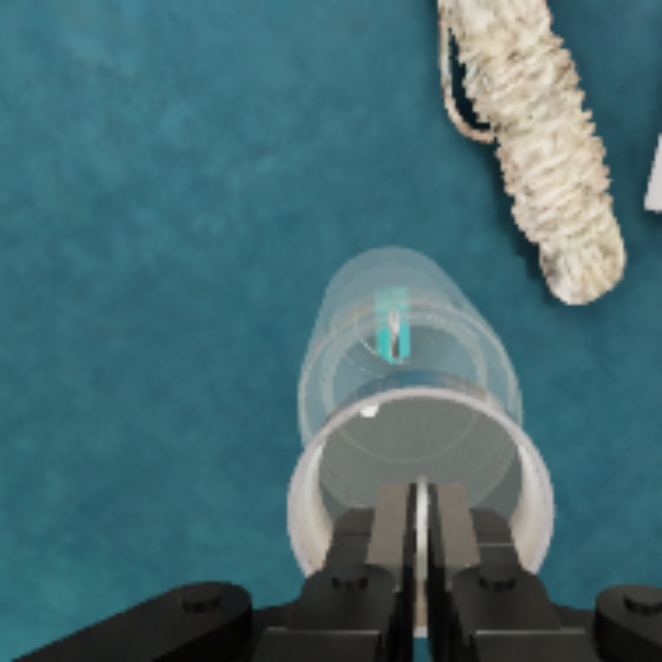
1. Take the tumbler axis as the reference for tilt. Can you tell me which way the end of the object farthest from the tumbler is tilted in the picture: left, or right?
Left
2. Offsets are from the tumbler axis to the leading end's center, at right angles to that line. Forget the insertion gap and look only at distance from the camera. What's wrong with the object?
Too close to the camera.
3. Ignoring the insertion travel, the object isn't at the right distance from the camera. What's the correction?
Move it farther from the camera.
